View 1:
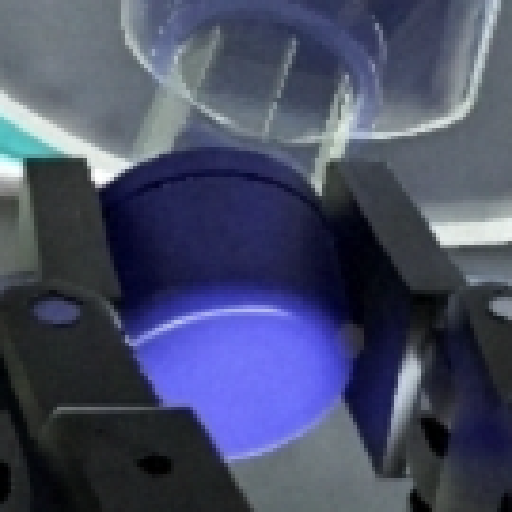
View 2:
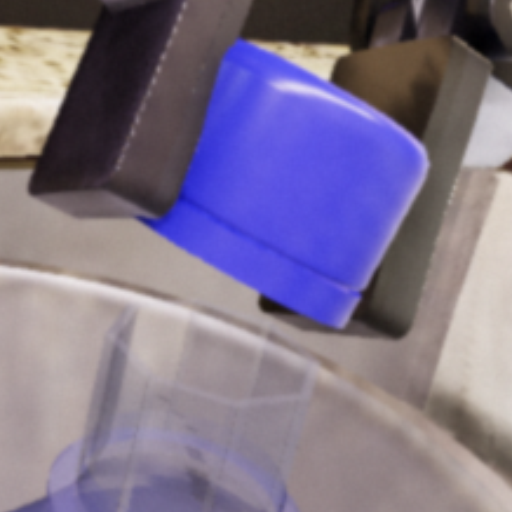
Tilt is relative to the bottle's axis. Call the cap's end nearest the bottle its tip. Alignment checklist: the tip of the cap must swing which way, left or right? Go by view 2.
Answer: right

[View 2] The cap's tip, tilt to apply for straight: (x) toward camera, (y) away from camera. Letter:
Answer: y

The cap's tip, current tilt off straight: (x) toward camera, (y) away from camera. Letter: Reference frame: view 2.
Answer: x

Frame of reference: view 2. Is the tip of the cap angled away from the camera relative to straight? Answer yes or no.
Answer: no

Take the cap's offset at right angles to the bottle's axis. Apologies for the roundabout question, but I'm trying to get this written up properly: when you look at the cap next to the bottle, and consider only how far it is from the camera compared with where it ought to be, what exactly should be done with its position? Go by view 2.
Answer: Move it closer to the camera

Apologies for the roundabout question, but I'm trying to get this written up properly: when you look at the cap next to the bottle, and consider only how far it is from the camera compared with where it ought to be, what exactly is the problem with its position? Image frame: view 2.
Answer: It's too far from the camera

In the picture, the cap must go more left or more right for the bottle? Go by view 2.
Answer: More right

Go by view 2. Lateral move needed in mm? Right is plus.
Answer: 1.6 mm
